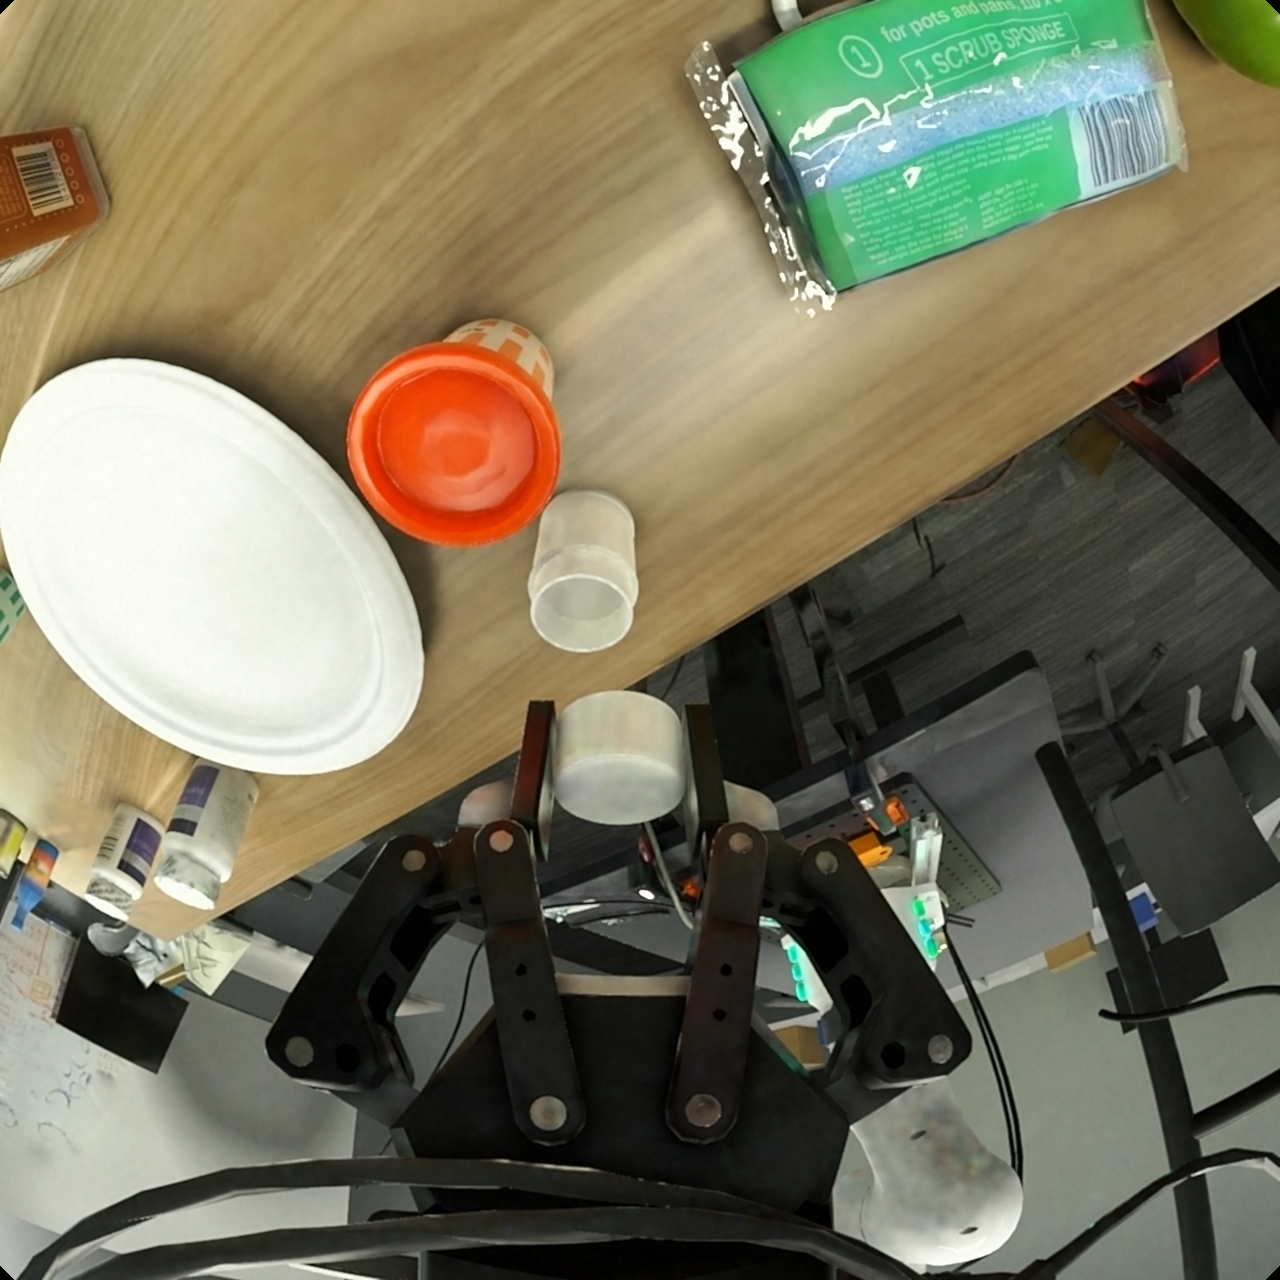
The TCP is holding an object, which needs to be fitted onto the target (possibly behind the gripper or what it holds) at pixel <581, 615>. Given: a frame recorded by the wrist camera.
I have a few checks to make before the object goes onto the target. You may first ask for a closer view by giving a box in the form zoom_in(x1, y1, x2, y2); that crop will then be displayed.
zoom_in(460, 510, 770, 820)
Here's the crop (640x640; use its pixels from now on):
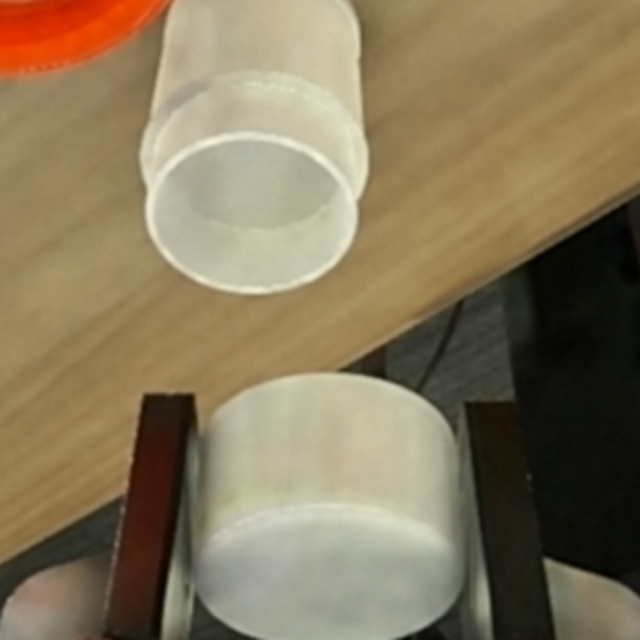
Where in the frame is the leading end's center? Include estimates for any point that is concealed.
x=326, y=455
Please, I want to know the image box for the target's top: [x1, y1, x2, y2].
[145, 133, 356, 295]
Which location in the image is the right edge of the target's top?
x=357, y=222
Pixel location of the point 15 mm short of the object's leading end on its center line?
x=327, y=555
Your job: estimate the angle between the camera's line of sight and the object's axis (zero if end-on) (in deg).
53
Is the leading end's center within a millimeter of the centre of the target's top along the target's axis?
no
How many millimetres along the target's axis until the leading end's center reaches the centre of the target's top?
33.2 mm
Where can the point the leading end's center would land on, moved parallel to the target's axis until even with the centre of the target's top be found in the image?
x=327, y=275
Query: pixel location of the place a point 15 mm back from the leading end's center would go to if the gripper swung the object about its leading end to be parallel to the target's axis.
x=327, y=553
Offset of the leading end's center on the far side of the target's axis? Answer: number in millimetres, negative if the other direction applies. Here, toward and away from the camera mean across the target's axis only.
10.4
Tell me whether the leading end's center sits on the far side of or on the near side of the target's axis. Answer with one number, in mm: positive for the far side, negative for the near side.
10.4
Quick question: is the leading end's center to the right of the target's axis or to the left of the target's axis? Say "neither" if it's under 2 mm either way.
right
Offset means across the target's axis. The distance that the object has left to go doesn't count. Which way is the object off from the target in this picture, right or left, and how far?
Right, 11.2 mm
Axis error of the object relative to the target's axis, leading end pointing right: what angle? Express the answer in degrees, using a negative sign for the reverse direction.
0
